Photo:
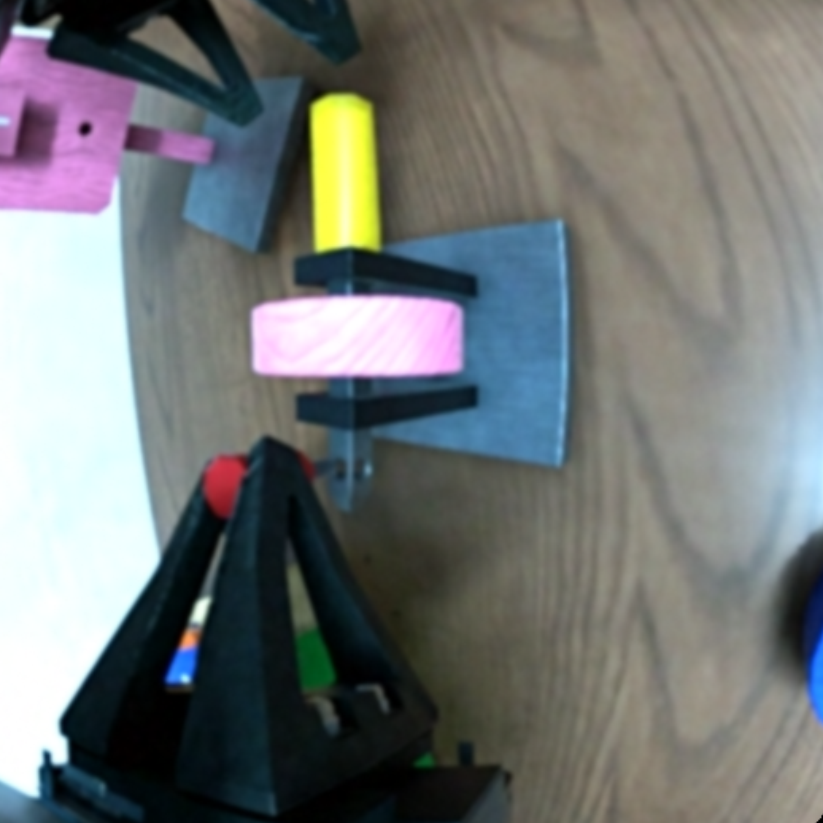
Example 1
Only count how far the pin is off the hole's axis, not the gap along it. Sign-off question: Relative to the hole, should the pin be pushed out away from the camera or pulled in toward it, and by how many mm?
Out away from the camera, 3.2 mm
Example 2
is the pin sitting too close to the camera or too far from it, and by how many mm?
too close to the camera, 3.2 mm
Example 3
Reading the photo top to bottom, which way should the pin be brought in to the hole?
Toward the bottom
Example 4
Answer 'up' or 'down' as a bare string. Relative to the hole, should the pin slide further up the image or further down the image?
down
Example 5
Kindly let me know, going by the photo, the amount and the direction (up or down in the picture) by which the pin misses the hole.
Up, 1.5 mm
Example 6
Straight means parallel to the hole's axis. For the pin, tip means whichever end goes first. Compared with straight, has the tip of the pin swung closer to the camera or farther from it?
farther
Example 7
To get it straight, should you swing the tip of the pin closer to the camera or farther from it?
closer
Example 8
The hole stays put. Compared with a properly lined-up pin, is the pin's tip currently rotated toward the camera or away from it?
The tip is rotated 20° away from the camera.
